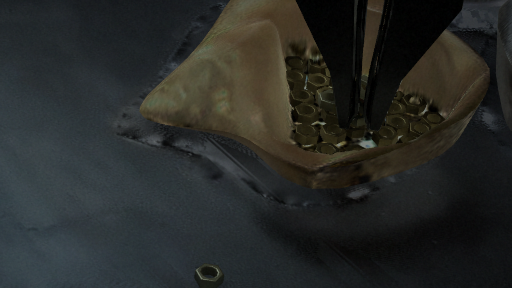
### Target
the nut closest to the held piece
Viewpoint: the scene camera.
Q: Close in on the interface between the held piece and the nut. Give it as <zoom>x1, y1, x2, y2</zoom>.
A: <zoom>310, 90, 410, 190</zoom>
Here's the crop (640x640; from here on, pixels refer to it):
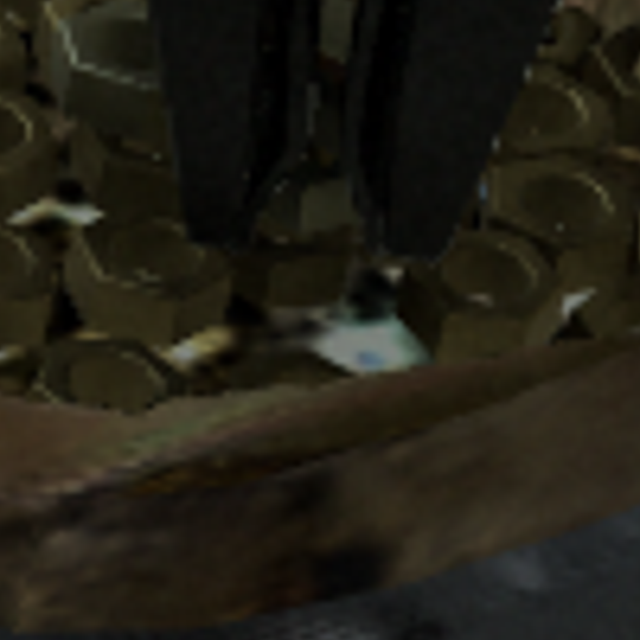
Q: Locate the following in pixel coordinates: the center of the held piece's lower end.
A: (306, 180)
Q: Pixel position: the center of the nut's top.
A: (287, 211)
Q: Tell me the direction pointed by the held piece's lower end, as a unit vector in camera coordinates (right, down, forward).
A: [-0.06, 0.71, 0.70]
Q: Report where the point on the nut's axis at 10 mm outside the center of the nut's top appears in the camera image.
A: (318, 67)
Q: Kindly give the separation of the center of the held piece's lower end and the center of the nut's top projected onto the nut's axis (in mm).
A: 5.5
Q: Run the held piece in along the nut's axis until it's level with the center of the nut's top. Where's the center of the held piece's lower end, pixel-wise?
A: (289, 260)
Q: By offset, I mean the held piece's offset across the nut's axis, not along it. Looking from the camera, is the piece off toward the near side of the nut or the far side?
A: Near side
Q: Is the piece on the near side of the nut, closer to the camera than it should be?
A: Yes
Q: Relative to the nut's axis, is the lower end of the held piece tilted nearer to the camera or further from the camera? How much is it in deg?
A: 7° further
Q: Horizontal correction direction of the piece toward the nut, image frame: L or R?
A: L
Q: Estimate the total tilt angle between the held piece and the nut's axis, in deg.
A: 8
